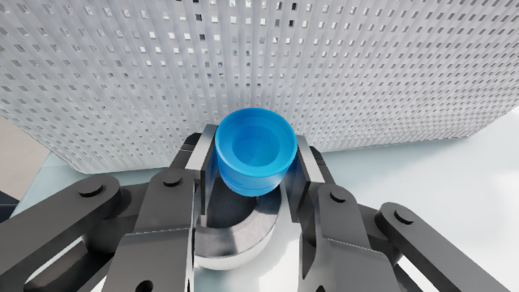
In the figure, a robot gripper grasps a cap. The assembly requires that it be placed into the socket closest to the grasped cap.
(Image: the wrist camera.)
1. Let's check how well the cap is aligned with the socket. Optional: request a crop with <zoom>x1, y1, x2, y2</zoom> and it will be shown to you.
<zoom>160, 60, 390, 290</zoom>
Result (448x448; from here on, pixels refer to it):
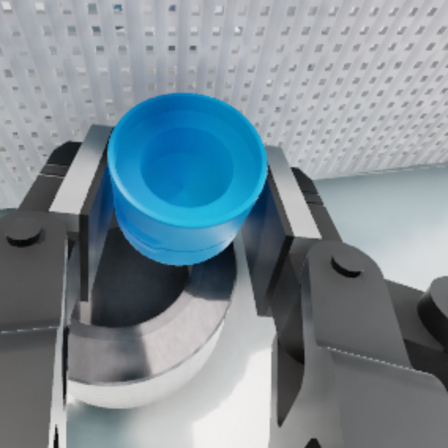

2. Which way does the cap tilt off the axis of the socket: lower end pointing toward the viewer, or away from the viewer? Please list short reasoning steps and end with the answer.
If it were straight, the cap would be seen about 34° from end-on
It's seen about 27° from end-on
Its tail end leans 34 - 27 = 7° toward the viewer, so its lower end points away from the viewer
Answer: away

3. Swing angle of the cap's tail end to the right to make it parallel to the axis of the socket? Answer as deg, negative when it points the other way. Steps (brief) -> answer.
Lower end at (180, 205)
20 mm back along its center line: (188, 163)
If it were straight, that would be at (183, 154)
The difference has a component of 3.5 px to the right
At about 4.52 px/mm, that's 3.5 / 4.52 = 0.8 mm
Its tail end leans asin(0.8 / 20) = 2° that way, so its lower end points to the left
Answer: -2

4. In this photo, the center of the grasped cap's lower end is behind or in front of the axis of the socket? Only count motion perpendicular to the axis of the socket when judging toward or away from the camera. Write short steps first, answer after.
Lower end at (180, 205), socket at (122, 255)
Gap along the axis ≈ 3.2 mm
Pushed straight in, it lands at (179, 212)
Its miss has a component of 40.8 px away from the viewer
Scale that way ≈ 3.42 px/mm
Offset = 40.8 / 3.42 = 11.9 mm
Answer: behind
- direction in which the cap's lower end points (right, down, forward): [-0.12, 0.54, 0.84]
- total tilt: 8 degrees
